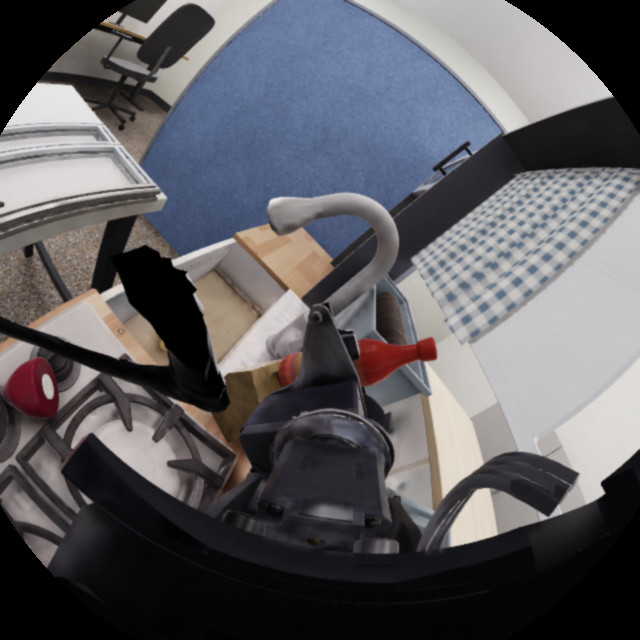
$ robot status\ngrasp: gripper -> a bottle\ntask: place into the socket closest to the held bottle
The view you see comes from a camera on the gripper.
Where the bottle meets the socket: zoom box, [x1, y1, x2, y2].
[230, 240, 530, 540]
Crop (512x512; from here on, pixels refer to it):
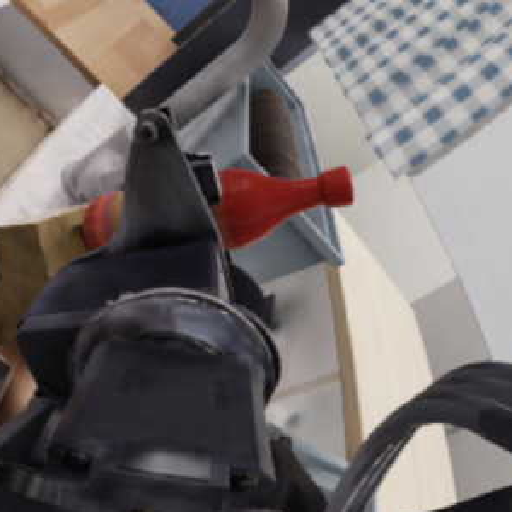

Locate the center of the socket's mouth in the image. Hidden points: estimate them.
[85, 255]

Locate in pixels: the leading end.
[97, 231]

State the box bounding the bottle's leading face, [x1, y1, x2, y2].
[80, 201, 113, 261]

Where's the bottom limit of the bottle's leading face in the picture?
[101, 261]

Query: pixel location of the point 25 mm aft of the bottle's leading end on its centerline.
[145, 224]

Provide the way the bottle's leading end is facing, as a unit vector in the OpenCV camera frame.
[-0.90, 0.22, 0.36]

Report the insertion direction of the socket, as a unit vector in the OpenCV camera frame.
[-0.87, 0.21, 0.44]

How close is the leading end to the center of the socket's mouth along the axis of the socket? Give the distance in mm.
22.1 mm

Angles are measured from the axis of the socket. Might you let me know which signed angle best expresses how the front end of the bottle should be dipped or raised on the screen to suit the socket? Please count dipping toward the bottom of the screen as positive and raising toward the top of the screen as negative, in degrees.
-2°

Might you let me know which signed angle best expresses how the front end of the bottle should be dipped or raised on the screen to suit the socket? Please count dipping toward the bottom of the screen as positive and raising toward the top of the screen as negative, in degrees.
-2°

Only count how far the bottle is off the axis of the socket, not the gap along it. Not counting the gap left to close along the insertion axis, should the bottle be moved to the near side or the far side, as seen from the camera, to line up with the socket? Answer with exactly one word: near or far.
far

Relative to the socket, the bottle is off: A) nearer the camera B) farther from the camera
A

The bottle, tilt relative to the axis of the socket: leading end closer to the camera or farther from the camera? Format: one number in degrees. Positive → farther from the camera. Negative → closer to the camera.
-5

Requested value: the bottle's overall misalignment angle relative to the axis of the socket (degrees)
5
